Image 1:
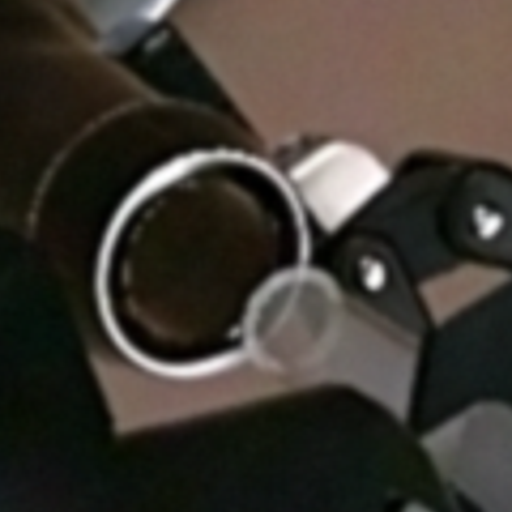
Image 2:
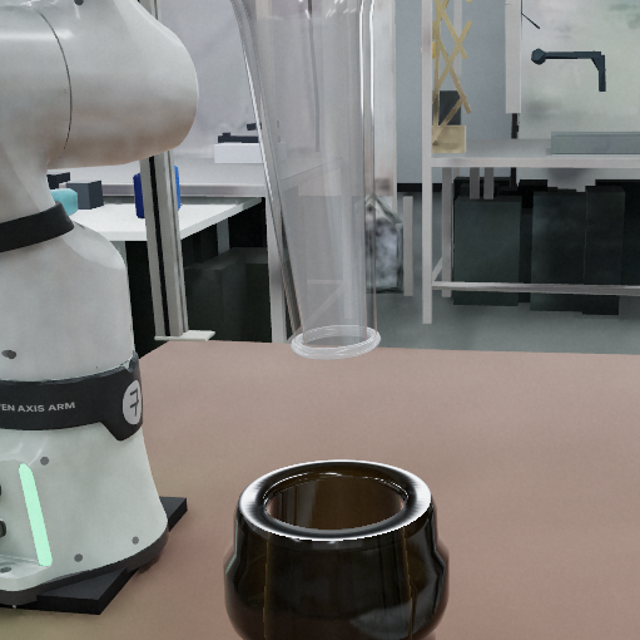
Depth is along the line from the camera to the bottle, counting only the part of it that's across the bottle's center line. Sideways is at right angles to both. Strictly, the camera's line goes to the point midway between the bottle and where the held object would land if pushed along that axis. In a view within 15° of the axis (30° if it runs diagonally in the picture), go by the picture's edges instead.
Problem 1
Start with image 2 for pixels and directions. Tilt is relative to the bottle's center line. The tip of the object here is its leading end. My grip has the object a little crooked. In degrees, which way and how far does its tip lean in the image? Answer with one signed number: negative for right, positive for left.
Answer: -4°

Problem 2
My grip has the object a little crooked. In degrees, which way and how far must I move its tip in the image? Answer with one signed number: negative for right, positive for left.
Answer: 4°

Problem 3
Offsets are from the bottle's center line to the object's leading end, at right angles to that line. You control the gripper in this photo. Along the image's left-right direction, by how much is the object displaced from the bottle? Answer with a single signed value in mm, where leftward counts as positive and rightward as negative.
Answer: -1 mm

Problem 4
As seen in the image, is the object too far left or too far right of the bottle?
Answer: Too far right

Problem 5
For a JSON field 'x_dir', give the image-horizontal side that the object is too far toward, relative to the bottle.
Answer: right

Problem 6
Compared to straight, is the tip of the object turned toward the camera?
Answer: No

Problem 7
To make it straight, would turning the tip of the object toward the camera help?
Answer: Yes

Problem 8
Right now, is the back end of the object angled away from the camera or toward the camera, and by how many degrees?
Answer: Toward the camera, 2 degrees
